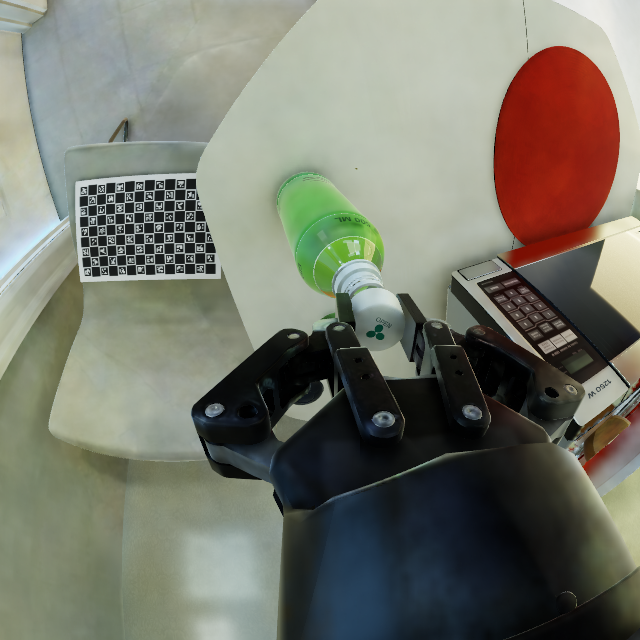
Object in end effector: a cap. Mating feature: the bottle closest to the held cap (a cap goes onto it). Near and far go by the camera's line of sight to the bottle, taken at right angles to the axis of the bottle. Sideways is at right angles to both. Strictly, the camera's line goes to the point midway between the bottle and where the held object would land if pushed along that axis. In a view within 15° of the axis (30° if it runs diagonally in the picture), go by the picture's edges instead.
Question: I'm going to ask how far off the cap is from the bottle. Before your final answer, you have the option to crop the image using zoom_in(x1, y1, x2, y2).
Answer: zoom_in(310, 250, 420, 360)
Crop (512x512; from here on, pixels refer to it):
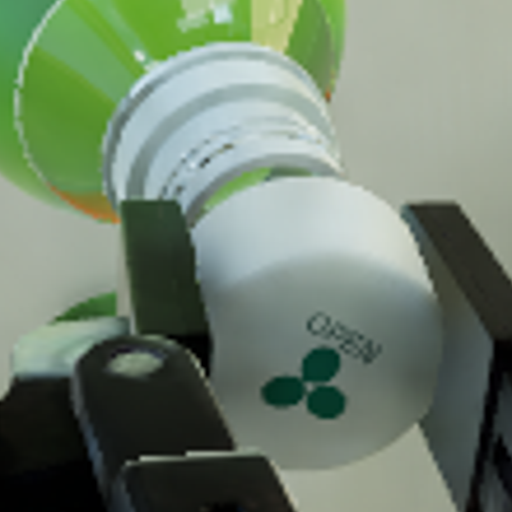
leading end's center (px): (294, 285)
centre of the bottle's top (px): (266, 236)
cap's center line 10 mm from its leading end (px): (307, 332)
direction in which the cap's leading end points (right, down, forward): [0.00, -0.55, 0.83]
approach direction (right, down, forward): [-0.22, -0.62, 0.76]
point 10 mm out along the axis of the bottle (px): (293, 283)
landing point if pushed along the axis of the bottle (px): (255, 217)
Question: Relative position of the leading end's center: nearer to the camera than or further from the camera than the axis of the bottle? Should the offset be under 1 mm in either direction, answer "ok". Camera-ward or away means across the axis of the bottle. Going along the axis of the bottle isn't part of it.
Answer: nearer
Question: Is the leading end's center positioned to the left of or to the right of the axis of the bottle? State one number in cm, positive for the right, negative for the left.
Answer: -0.01
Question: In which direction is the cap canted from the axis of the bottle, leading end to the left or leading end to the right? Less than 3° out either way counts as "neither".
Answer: right
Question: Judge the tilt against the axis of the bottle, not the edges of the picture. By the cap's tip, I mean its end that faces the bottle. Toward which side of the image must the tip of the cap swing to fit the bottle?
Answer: Left
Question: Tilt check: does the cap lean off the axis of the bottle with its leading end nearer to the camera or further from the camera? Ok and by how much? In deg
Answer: 11.1° further
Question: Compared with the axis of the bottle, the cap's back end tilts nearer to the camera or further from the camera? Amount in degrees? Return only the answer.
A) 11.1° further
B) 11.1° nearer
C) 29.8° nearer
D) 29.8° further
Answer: B
